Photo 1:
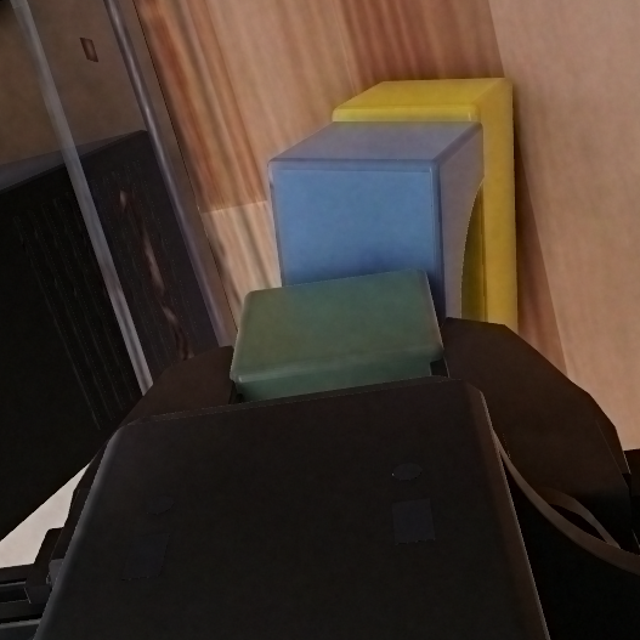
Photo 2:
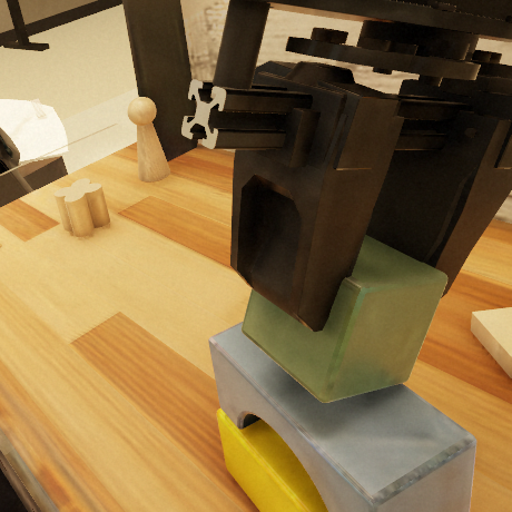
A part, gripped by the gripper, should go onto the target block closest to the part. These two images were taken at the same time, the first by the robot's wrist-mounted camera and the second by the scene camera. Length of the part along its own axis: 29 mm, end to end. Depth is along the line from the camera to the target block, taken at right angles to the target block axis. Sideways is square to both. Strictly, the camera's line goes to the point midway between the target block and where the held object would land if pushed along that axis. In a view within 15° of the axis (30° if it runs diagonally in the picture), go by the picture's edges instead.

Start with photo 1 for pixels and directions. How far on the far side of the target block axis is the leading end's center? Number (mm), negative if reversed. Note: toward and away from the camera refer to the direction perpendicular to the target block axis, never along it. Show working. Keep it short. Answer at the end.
Photo 1: leading end at (346, 356), target block at (362, 336)
Photo 2: leading end at (320, 357), target block at (320, 378)
Let g be the gap along the axis, d the offset away from photo 1's camera, and s the offset to the right in photo 1
s ≈ 0.2 mm
In photo 1 it looks 4.2 mm out along the axis: 0.53 g + 0.85 d = 4.2
In photo 2 it looks 5.0 mm out along the axis: 0.7 g - 0.72 d - 0.02 s = 5.0
Solving: g = 7.5 mm, d = 0.3 mm
So: 0.3

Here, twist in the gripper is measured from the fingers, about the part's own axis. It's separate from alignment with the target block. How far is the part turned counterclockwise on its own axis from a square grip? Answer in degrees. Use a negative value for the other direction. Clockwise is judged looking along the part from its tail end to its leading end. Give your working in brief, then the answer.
Across its leading end, its midline runs from (259, 367) to (434, 344)
Square in the fingers, that would run from (259, 368) to (434, 343)
So it's rolled about 1° clockwise
So: -1

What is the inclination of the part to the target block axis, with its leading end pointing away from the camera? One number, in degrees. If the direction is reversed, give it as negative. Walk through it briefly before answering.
Leading end at (346, 356)
10 mm back along its center line: (347, 384)
If it were straight, that would be at (323, 383)
The difference has a component of 11.7 px towards the camera
At about 5.27 px/mm, that's 11.7 / 5.27 = 2.2 mm
Its tail end leans asin(2.2 / 10) = 13° that way, so its leading end points away from the camera
So: 13

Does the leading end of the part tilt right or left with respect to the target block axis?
left

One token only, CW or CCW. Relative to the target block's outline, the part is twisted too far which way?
CCW

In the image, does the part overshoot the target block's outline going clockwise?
No.
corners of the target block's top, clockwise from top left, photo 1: (263, 159), (437, 161), (452, 496), (301, 476)
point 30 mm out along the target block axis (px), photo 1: (290, 419)
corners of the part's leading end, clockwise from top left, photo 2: (237, 332), (318, 318), (409, 384), (322, 407)
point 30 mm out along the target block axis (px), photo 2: (313, 282)
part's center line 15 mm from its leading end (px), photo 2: (337, 304)
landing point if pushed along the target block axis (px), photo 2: (321, 379)
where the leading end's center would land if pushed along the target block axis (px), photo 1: (362, 337)
